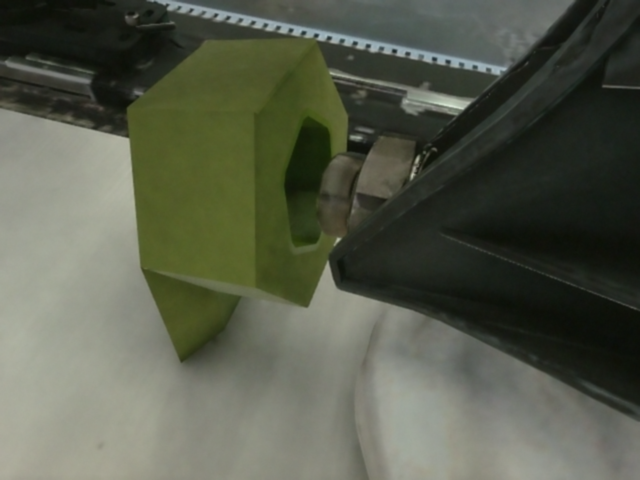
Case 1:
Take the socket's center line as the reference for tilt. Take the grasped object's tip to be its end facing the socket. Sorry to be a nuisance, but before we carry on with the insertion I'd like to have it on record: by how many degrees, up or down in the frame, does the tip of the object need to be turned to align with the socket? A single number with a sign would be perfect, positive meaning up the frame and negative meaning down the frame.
-6.8°
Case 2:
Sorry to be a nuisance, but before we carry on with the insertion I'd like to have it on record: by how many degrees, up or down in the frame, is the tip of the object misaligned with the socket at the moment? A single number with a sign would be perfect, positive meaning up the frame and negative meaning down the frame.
+6.8°
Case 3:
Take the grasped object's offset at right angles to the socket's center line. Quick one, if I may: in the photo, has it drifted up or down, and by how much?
Down, 1.7 mm
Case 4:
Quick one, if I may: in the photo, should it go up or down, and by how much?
Up, 1.7 mm
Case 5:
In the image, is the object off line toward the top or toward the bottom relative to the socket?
Toward the bottom
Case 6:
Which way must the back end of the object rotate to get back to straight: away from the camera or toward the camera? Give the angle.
Away from the camera, 5.2°
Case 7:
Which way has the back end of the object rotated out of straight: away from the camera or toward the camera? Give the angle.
Toward the camera, 5.2°
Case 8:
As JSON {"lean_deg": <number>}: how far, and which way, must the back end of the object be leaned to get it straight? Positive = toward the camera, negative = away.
{"lean_deg": -5.2}
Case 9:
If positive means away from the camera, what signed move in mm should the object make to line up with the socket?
+4.0 mm
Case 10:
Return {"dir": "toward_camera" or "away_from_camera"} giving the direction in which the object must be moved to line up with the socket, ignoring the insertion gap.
{"dir": "away_from_camera"}
